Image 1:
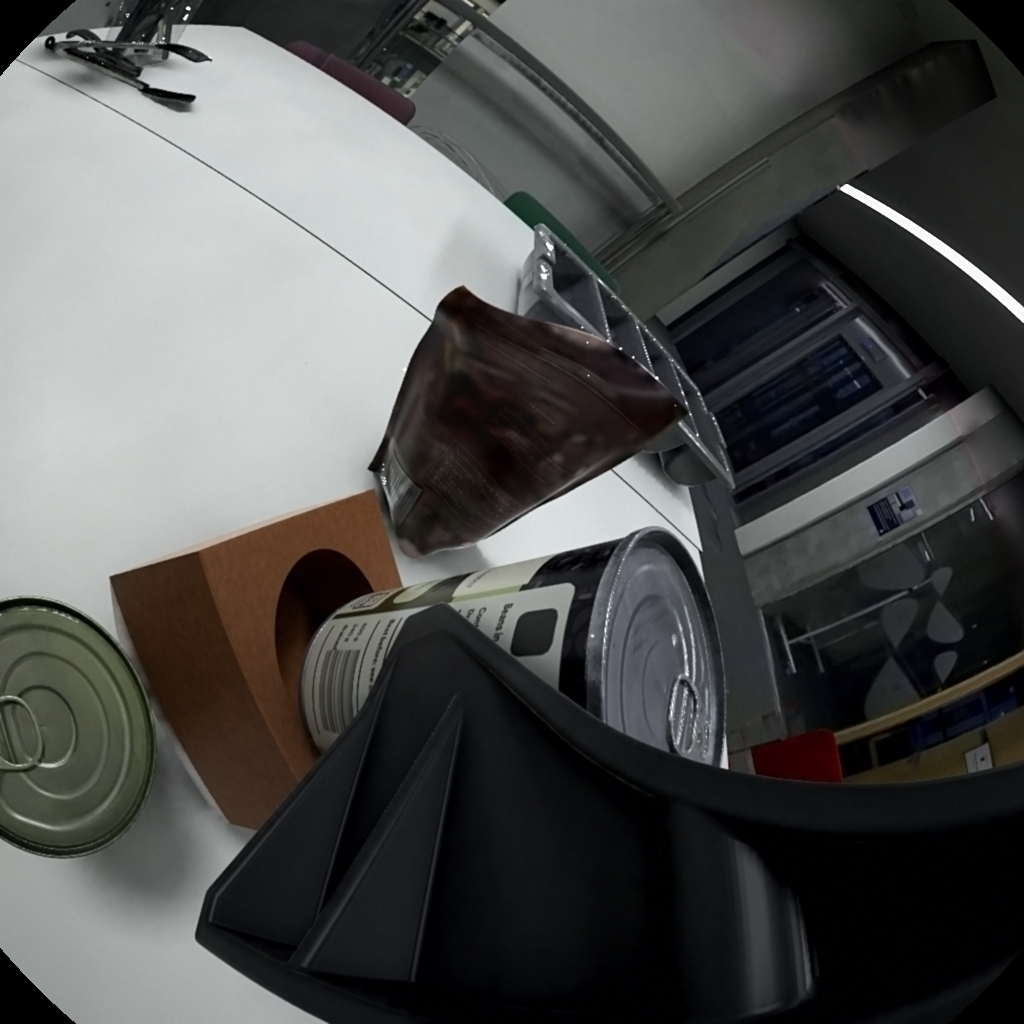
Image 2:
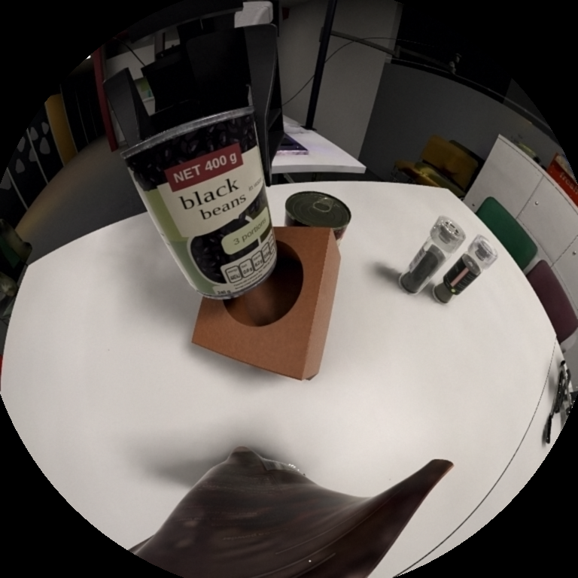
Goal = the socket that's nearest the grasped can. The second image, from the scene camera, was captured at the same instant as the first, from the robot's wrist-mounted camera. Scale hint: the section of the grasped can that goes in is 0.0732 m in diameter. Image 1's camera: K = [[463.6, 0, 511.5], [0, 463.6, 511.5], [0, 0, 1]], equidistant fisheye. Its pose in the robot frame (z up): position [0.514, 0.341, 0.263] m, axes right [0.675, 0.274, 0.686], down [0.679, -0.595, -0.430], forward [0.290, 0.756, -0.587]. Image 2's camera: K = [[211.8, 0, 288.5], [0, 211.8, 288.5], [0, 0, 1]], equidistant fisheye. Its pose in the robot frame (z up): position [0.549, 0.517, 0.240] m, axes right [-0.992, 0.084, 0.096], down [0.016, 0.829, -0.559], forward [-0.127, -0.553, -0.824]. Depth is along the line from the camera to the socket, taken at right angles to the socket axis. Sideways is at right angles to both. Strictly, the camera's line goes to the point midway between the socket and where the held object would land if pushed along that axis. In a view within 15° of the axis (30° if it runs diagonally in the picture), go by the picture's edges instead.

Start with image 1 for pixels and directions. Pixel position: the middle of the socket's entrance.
[341, 645]
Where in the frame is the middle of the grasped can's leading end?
[387, 692]
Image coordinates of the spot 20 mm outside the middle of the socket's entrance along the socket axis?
[386, 640]
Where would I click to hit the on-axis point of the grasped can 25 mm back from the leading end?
[432, 696]
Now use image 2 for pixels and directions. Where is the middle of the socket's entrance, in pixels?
[258, 280]
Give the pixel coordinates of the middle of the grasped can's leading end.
[231, 262]
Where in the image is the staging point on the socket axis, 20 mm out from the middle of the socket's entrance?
[245, 271]
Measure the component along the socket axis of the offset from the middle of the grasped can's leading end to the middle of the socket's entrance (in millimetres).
17
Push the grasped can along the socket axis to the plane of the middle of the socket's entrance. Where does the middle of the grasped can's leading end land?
[243, 270]
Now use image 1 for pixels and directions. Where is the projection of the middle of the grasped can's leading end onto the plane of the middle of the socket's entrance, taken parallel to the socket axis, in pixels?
[348, 694]
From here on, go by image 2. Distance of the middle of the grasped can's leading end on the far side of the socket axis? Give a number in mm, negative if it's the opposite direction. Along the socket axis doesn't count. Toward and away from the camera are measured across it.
+19
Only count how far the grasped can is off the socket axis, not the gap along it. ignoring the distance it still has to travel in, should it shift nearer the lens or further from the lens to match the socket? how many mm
nearer the lens, 19 mm
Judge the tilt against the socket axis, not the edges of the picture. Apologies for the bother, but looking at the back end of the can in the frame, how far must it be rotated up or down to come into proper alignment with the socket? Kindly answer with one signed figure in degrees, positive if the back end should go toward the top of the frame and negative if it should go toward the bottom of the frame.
-25°
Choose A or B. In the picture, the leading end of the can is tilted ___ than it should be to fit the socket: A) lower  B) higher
A
